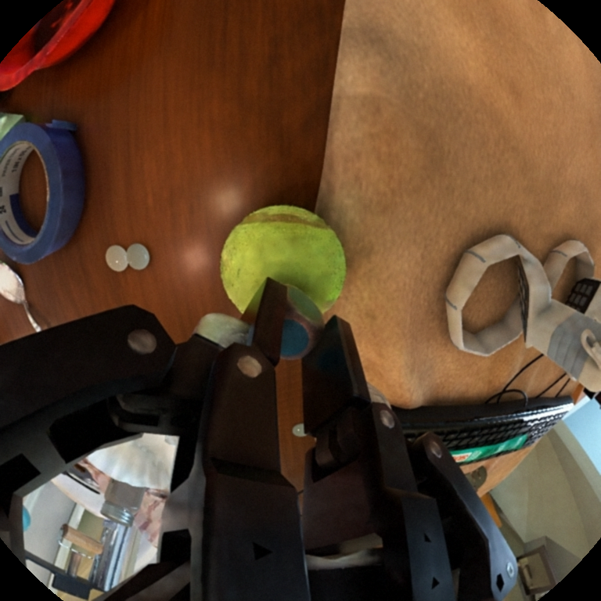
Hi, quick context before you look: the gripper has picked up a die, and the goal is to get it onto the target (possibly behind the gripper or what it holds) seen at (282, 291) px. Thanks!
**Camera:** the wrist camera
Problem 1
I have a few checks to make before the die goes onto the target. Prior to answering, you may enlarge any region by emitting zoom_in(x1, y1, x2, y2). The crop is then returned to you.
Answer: zoom_in(250, 250, 360, 360)
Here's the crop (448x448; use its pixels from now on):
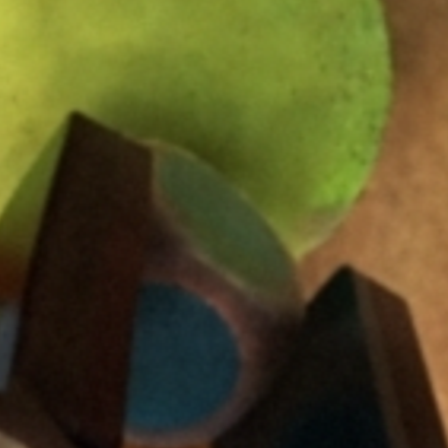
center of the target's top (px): (131, 170)
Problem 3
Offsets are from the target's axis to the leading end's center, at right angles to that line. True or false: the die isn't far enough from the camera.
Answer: False
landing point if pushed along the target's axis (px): (165, 215)
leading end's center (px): (165, 239)
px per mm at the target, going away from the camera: 9.1
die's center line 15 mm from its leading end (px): (167, 322)
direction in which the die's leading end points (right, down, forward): [-0.04, -0.45, 0.89]
